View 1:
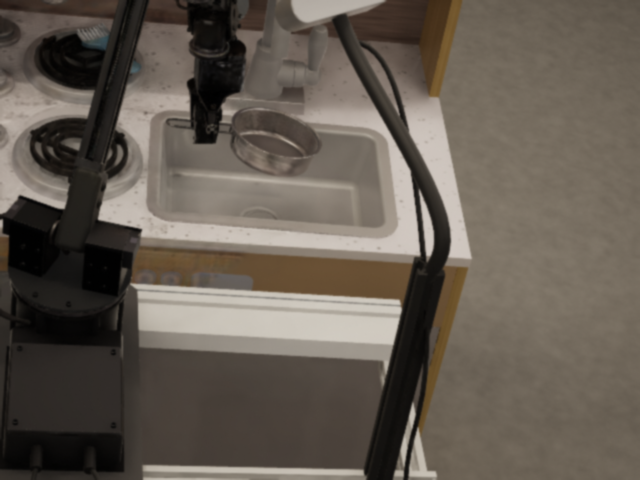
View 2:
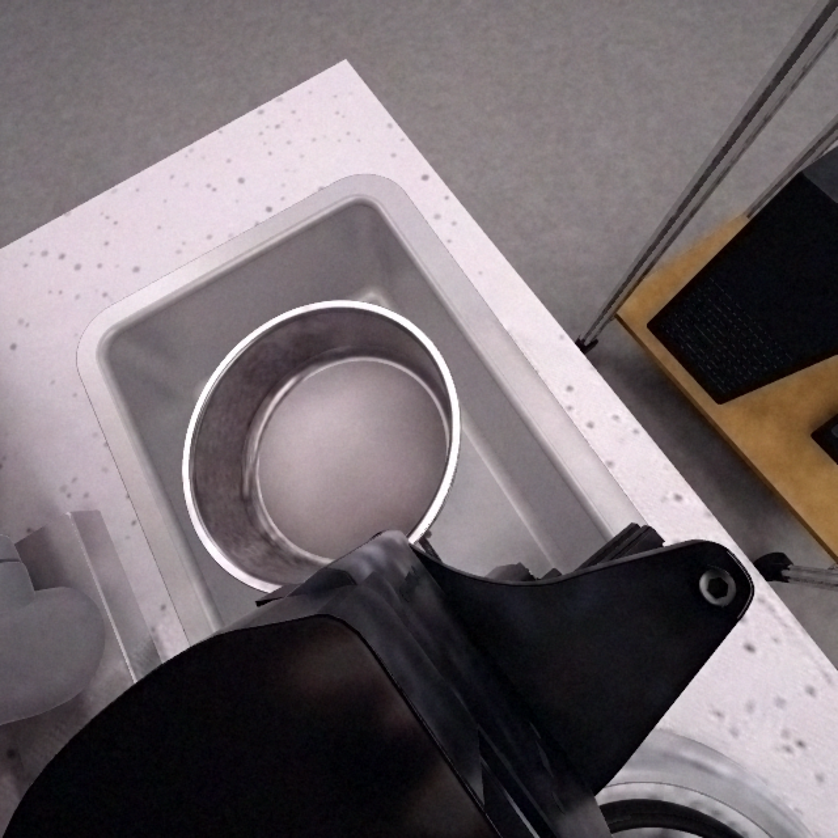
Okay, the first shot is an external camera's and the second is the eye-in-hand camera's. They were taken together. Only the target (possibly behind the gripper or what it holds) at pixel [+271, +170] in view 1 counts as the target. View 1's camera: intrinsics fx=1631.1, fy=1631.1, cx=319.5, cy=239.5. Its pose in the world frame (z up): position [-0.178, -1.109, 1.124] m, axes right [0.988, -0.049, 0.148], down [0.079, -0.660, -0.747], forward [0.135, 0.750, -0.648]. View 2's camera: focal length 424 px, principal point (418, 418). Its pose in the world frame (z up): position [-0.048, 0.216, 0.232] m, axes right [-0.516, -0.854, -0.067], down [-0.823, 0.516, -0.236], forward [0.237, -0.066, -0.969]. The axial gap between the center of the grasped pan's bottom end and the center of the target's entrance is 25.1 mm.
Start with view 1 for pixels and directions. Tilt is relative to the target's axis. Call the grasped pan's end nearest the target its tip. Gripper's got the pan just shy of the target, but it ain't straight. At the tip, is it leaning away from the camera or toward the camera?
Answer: Toward
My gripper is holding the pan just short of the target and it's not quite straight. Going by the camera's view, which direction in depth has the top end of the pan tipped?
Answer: Away from the camera
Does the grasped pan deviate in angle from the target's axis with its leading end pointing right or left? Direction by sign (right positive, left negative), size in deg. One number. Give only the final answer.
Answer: -8
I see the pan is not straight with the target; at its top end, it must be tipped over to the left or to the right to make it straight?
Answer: It must be tipped to the left.
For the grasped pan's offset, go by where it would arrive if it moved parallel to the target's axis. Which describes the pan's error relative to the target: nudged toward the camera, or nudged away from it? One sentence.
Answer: It's nudged toward the camera.
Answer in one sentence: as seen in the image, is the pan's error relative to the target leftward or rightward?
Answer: Its error is leftward.
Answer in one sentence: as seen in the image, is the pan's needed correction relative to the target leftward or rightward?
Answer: Its needed correction is rightward.
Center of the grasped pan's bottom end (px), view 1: (269, 155)
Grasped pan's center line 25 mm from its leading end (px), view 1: (275, 135)
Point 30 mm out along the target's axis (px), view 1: (275, 148)
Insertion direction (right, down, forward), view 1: [-0.15, 0.75, 0.65]
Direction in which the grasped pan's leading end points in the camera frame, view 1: [-0.29, 0.81, 0.51]
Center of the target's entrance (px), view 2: (342, 457)
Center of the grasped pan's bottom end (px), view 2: (348, 453)
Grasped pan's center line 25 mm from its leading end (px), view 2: (316, 437)
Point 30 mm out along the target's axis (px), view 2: (322, 446)
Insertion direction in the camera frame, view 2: [0.07, 0.24, 0.97]
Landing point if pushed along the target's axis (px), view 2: (361, 462)
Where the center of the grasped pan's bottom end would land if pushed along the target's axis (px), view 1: (266, 174)
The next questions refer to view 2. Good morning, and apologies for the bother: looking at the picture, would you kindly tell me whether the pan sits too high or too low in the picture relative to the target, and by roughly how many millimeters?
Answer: Too low, by 2 mm
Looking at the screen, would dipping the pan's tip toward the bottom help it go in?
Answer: No
